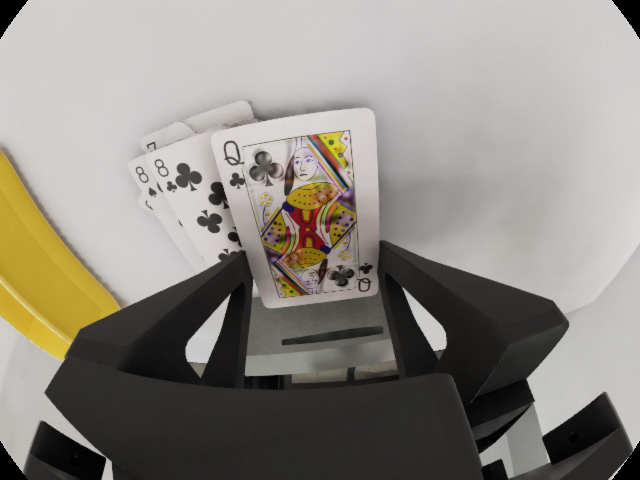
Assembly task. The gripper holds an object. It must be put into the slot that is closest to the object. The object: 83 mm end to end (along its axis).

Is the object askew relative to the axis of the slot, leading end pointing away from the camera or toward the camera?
toward
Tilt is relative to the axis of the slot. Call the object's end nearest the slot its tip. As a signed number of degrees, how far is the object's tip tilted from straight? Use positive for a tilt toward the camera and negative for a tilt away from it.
+8.7°
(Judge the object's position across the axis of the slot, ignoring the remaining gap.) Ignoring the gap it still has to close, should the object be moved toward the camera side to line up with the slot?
Yes
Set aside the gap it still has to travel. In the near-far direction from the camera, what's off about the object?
It's too far from the camera.
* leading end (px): (321, 302)
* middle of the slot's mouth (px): (331, 336)
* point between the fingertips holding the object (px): (313, 257)
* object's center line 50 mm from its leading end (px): (304, 209)
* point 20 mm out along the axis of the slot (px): (327, 320)
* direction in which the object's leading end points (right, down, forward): [0.13, 0.82, 0.56]
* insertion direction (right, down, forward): [0.16, 0.71, 0.68]
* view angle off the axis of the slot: 25.7°
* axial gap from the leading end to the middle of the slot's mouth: 34.2 mm
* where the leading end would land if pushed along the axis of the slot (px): (330, 332)
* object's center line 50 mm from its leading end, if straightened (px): (297, 222)
